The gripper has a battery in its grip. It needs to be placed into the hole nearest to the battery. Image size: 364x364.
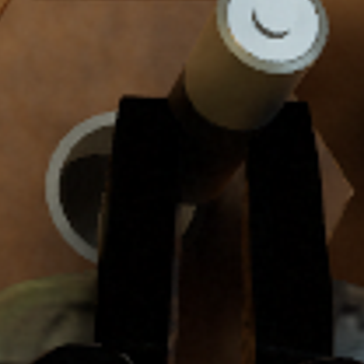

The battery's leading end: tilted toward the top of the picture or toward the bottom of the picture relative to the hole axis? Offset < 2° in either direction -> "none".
down
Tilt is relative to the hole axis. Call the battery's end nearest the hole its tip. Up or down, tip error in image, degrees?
Down 9°
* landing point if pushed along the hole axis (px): (184, 164)
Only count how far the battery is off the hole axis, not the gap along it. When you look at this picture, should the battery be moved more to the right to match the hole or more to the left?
left
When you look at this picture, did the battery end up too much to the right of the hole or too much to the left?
right
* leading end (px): (185, 163)
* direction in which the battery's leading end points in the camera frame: [-0.10, 0.39, 0.92]
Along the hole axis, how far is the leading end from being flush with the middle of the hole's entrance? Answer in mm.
Hard to tell when looking along the axis: about 0 to 17 mm. A side view would help.
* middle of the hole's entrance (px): (127, 190)
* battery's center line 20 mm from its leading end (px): (222, 104)
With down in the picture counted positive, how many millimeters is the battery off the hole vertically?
-3.1 mm
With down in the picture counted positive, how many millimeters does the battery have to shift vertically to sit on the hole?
3.1 mm
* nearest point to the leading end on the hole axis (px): (128, 189)
